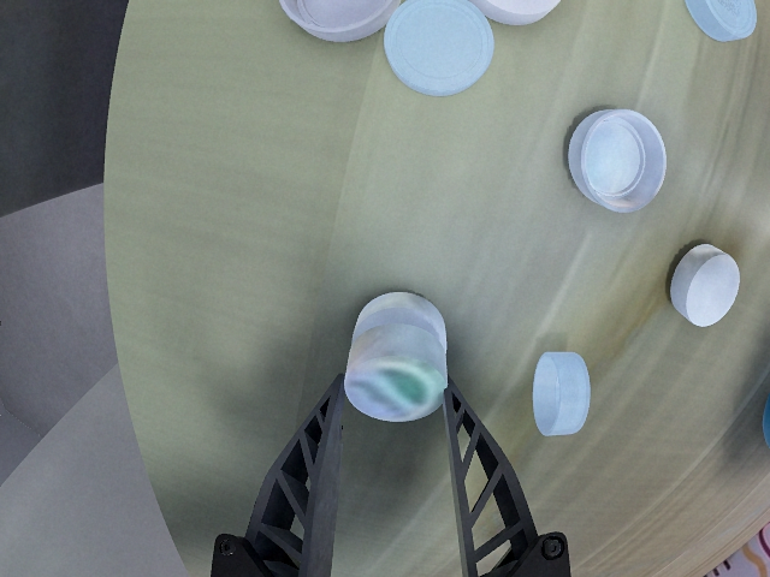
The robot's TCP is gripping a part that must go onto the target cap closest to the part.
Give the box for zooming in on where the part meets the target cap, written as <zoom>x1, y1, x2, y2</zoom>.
<zoom>310, 270, 510, 470</zoom>
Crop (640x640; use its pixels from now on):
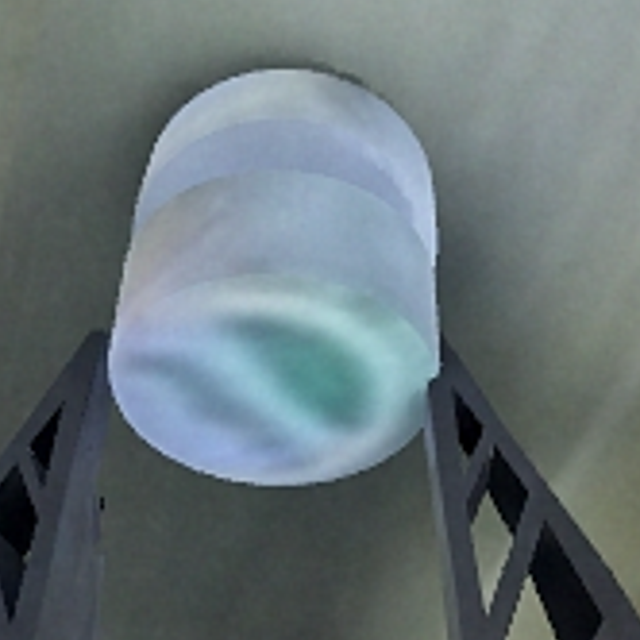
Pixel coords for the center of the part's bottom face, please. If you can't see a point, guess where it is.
(278, 286)
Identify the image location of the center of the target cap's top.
(283, 256)
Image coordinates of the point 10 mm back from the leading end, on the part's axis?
(275, 357)
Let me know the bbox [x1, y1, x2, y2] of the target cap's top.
[132, 120, 434, 375]
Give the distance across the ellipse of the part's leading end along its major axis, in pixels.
309
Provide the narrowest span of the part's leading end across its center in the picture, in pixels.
218
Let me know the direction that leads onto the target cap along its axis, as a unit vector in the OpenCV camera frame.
[0.09, -0.40, 0.91]
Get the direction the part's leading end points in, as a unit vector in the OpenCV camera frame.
[0.06, -0.56, 0.83]
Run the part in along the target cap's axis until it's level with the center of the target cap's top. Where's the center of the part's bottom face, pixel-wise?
(282, 253)
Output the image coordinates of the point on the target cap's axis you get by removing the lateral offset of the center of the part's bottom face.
(279, 289)
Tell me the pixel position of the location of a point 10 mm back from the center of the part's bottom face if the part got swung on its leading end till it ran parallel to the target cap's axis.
(272, 343)
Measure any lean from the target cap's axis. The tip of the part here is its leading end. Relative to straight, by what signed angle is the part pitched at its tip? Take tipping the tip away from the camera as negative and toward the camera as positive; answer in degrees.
+10°
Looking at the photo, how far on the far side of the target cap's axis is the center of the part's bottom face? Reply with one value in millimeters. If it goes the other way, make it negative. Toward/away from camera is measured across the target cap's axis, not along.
-0.3
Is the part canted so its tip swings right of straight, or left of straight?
Left
